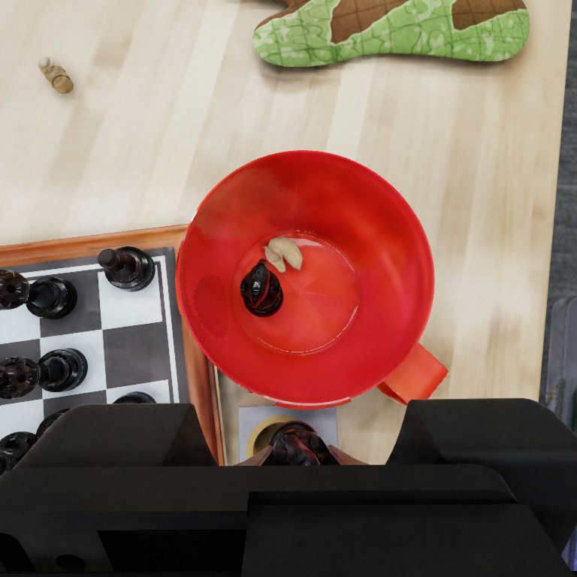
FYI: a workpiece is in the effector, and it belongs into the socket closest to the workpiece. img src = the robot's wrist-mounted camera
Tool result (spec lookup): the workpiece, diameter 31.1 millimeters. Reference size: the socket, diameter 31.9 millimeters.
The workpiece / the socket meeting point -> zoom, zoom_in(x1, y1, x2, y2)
zoom_in(190, 350, 390, 550)
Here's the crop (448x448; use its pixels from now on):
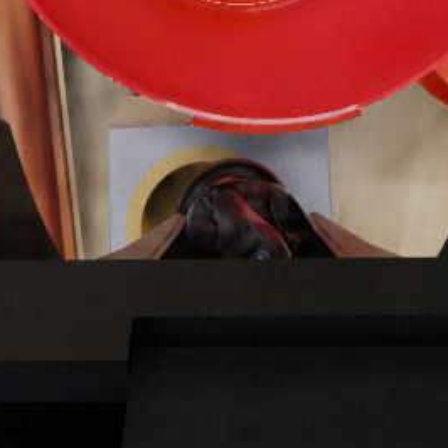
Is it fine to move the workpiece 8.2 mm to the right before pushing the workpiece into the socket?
No. That move goes the wrong way. Tilt the workpiece's tail end 13° further from the camera, pivoting on its leading end. Shift the workpiece 8.2 mm to the left. Then slide it straight in.
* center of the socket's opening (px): (203, 227)
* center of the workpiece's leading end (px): (235, 224)
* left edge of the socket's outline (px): (141, 240)
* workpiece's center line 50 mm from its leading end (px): (246, 250)
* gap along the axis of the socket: 3.6 mm
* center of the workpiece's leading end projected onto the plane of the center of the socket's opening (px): (233, 219)
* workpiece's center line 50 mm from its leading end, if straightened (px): (257, 315)
